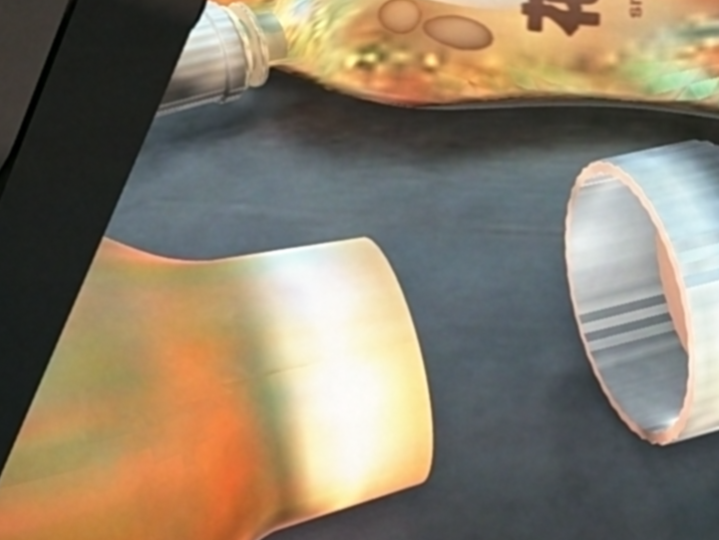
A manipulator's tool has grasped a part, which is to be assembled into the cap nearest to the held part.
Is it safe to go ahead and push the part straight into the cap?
Yes. It's lined up and straight, so push it straight in.
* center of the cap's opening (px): (624, 303)
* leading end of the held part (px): (388, 360)
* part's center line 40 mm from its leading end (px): (77, 434)
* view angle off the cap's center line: 67.2 degrees
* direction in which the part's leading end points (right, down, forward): [0.92, -0.21, 0.34]
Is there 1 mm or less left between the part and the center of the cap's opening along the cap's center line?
no
